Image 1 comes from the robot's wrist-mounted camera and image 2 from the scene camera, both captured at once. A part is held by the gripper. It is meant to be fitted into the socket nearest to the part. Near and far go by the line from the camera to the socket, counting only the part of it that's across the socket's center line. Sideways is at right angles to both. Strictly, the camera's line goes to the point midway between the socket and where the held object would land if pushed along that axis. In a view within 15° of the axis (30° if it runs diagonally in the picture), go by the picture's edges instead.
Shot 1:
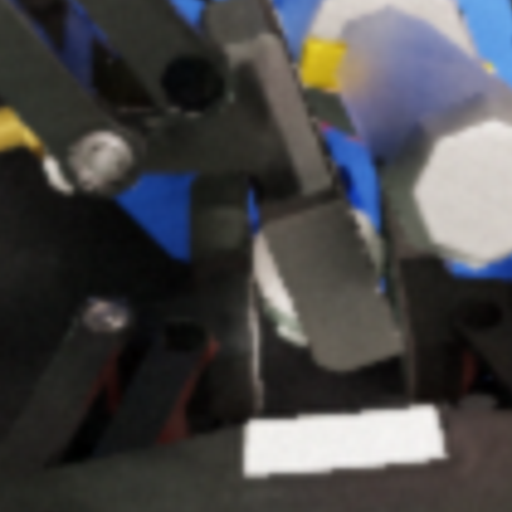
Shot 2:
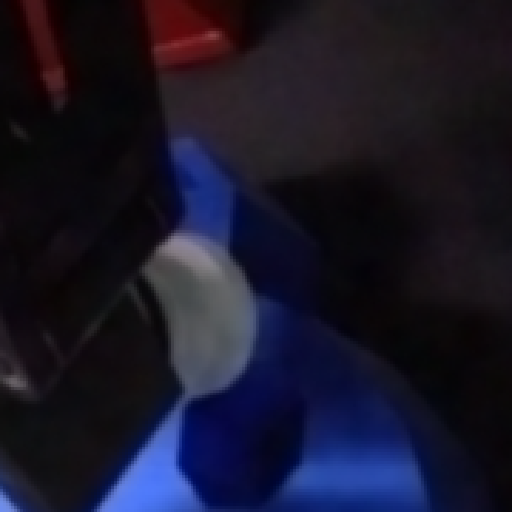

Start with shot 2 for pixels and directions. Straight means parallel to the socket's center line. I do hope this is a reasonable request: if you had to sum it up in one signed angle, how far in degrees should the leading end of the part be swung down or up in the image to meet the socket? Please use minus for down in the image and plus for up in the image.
-26°
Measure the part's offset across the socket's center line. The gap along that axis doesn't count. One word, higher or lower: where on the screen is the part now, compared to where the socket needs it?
higher
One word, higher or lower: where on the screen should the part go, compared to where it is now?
lower
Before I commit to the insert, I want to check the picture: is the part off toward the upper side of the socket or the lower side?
It's off toward the upper side in the picture.
